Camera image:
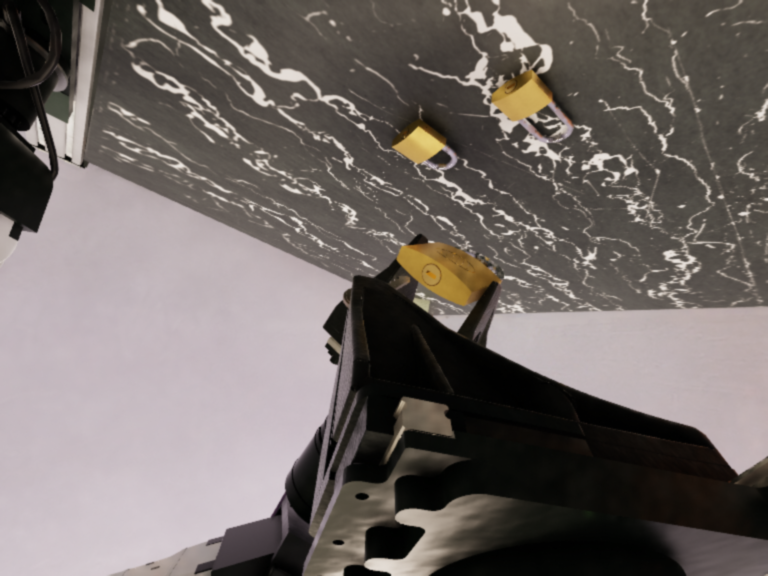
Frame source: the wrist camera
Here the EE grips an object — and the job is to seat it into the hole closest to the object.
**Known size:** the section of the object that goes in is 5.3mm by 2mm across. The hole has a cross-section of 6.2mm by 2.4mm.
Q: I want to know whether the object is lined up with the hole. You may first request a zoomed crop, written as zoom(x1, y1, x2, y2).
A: zoom(370, 230, 470, 330)
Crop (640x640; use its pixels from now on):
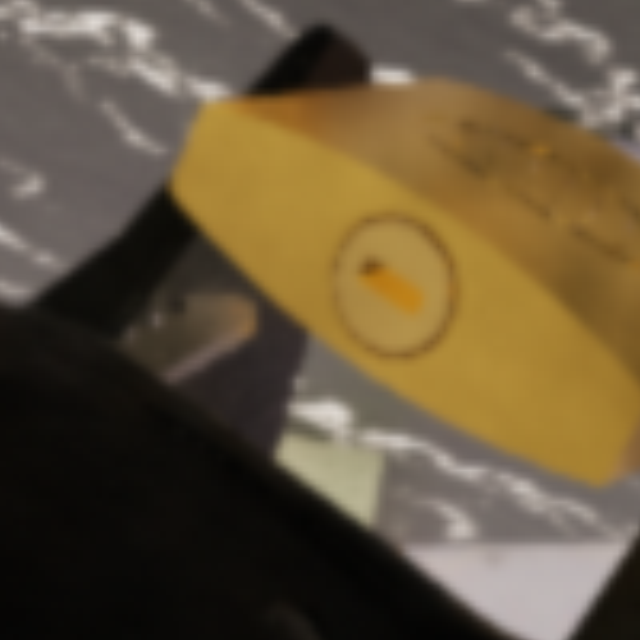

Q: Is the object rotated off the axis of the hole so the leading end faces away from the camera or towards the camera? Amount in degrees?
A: 2 deg away

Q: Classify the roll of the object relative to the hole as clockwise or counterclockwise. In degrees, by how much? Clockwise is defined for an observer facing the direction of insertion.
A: Unclear from this view: probably between 0 deg and 28 deg counterclockwise. I'd look again from closer, or from another side.

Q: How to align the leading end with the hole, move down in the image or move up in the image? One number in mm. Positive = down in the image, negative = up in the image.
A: 0.8

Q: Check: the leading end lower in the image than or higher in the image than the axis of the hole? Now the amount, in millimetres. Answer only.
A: 0.8 mm higher

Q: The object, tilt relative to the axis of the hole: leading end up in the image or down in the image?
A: up

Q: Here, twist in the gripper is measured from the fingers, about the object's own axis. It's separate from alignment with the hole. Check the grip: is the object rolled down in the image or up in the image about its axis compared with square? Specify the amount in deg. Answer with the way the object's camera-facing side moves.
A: Unclear from this view: probably between 23 deg up and 5 deg down. A closer look or another angle would help.

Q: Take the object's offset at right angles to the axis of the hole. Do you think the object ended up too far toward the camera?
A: Yes
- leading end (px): (245,308)
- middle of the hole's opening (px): (391,286)
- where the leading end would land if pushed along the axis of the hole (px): (404,274)
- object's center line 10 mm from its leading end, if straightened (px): (163,326)
